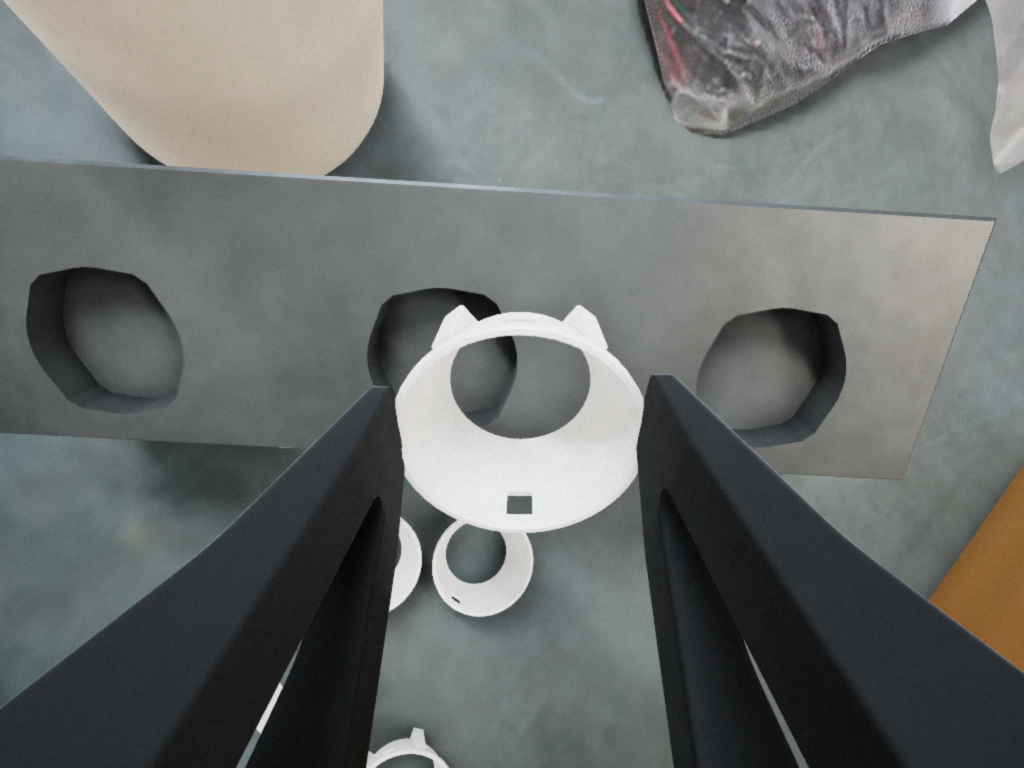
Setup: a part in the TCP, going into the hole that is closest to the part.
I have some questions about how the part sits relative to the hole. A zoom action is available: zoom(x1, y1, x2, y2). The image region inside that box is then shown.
zoom(340, 30, 870, 560)
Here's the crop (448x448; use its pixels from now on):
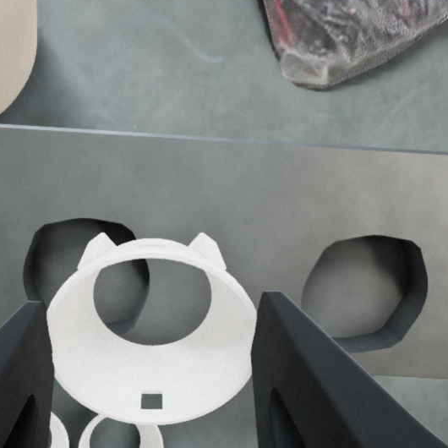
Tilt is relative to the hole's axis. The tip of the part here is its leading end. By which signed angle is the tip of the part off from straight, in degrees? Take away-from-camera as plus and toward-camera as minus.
-11°
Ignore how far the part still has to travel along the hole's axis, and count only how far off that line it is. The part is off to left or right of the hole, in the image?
Right
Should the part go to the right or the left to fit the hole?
It should go to the left.
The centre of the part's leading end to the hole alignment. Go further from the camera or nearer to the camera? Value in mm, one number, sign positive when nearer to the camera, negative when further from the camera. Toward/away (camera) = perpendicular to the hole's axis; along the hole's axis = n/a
-9
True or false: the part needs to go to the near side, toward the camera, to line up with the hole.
False
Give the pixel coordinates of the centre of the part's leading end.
(152, 298)
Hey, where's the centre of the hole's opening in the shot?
(86, 281)
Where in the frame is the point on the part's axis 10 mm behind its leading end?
(151, 325)
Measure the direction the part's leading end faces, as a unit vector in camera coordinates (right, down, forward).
[0.02, -0.52, 0.85]
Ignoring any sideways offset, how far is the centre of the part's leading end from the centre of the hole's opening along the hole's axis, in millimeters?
30 mm
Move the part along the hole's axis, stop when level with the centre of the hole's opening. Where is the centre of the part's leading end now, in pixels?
(150, 261)
